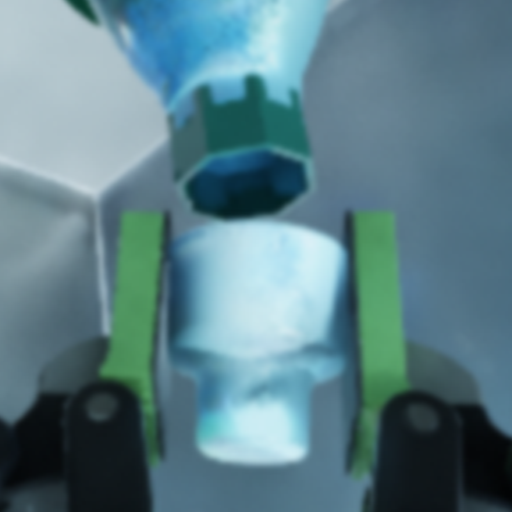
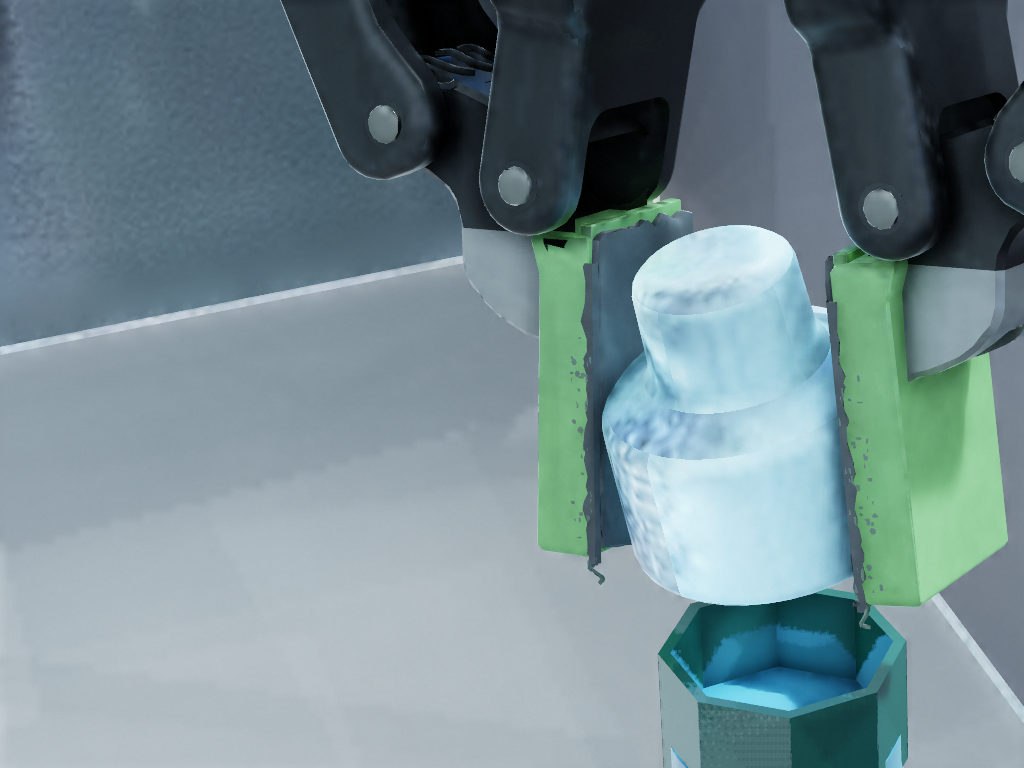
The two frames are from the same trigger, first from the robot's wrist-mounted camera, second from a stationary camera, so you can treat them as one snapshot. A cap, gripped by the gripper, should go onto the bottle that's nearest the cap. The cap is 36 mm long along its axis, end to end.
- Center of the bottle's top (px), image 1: (246, 187)
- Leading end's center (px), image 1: (256, 255)
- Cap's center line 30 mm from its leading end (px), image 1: (252, 419)
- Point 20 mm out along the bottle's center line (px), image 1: (261, 277)
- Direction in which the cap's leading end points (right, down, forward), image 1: [0.06, -0.87, 0.50]
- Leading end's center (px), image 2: (780, 523)
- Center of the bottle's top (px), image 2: (781, 647)
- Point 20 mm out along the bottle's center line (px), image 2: (776, 504)
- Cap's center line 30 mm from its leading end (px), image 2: (722, 307)
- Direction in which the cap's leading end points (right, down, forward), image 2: [0.25, 0.83, 0.49]
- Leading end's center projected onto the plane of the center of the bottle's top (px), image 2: (784, 639)
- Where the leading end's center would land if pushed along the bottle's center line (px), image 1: (244, 183)
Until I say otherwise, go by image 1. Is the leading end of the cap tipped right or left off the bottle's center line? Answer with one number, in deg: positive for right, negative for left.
10
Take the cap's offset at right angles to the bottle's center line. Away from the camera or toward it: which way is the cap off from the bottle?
toward
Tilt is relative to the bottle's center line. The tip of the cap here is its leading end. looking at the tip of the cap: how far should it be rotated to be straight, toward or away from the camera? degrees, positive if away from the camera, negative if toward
+5°
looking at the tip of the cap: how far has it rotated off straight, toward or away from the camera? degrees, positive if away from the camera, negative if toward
-5°
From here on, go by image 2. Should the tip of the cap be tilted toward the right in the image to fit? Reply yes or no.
no
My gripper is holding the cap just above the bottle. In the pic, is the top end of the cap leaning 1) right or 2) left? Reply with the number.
2
